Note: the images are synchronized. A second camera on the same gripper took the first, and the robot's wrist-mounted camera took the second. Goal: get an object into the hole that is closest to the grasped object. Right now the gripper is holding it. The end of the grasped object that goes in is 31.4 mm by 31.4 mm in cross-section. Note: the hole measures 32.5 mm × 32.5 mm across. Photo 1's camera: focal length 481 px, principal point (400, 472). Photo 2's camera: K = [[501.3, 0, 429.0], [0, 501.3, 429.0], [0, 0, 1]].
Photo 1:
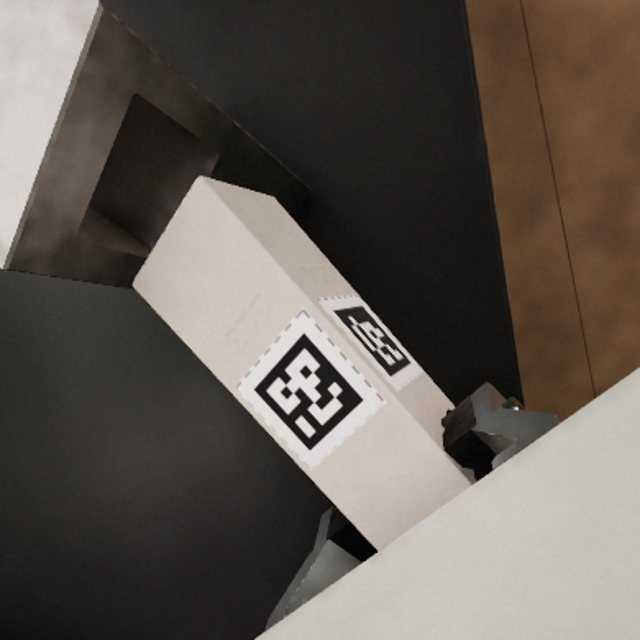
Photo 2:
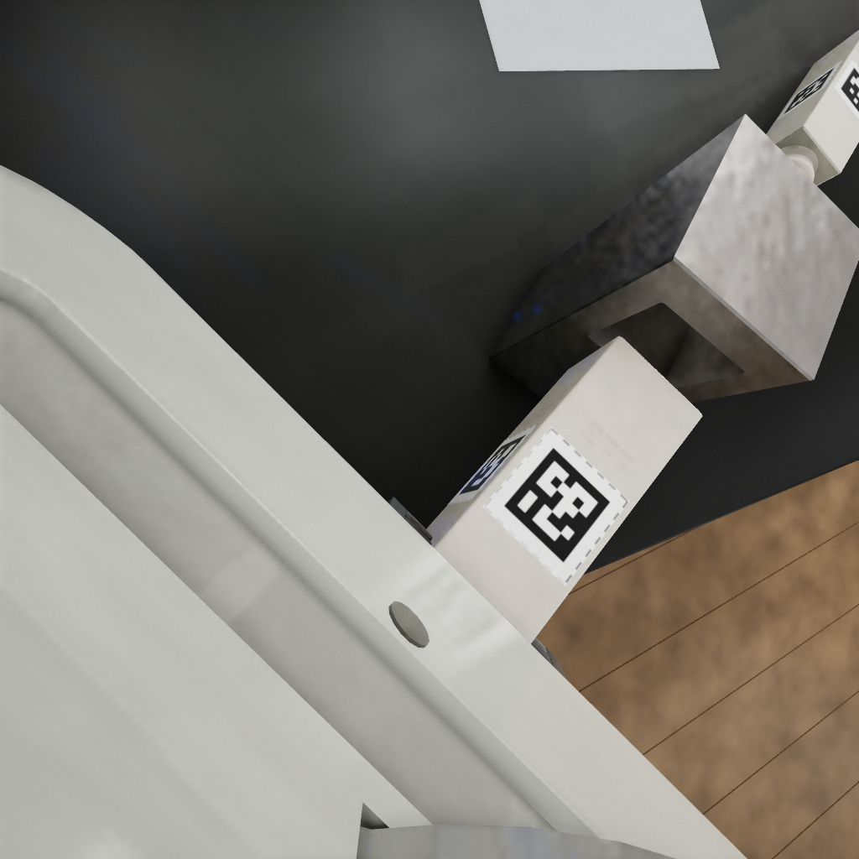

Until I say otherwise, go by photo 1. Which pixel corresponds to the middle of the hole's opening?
(154, 192)
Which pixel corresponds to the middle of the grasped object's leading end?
(205, 237)
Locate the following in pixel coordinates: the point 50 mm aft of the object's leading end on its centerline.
(340, 388)
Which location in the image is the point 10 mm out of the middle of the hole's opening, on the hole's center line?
(187, 217)
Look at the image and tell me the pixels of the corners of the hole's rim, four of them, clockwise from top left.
(134, 91), (220, 153), (168, 263), (74, 239)
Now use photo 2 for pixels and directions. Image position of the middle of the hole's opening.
(659, 352)
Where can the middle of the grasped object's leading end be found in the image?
(629, 389)
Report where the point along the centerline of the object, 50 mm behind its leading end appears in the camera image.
(526, 513)
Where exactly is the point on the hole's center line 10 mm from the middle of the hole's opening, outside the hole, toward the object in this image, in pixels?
(647, 379)
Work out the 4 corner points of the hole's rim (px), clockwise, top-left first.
(586, 336), (662, 301), (746, 372), (658, 392)
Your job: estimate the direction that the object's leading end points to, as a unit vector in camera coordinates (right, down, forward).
[0.67, -0.70, 0.27]
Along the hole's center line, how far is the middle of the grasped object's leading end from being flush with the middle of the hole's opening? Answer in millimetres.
14.0 mm
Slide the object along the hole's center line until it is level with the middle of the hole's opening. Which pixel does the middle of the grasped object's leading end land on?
(647, 352)
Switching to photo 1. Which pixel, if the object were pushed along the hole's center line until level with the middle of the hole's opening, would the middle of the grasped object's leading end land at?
(160, 203)
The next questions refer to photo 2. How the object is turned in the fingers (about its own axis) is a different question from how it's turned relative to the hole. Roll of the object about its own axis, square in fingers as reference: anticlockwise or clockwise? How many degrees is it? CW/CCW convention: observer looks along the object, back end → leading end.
Anticlockwise, 1°
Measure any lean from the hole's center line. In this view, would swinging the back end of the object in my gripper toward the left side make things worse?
Yes
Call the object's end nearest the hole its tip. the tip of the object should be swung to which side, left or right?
left
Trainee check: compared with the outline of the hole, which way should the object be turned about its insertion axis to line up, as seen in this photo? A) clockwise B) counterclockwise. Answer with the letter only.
A
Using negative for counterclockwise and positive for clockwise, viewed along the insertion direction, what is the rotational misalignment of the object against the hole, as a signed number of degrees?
-9°
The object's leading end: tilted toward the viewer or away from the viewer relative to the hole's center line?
Away
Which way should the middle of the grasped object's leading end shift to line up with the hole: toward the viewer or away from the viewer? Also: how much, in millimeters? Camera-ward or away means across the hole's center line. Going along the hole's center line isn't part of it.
Toward, 2.0 mm
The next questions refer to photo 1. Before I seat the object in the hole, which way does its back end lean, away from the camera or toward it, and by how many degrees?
Away from the camera, by 4 degrees.
